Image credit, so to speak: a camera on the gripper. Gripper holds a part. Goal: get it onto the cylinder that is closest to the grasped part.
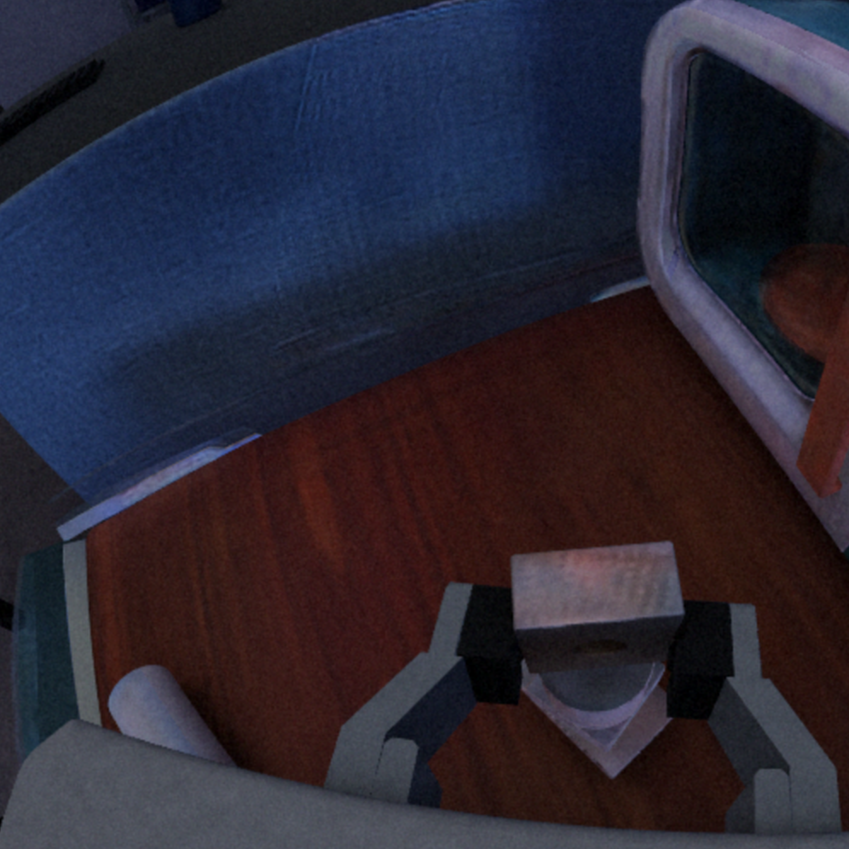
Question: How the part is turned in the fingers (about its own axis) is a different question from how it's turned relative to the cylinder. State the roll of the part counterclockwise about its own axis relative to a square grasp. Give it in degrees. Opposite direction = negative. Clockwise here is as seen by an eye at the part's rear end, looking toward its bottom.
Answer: +10
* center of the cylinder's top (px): (595, 653)
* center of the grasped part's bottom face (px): (594, 636)
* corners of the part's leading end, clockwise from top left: (525, 611), (657, 599), (666, 661), (529, 674)
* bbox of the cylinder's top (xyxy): [535, 597, 655, 713]
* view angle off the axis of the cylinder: 14°
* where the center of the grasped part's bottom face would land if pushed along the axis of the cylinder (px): (595, 655)
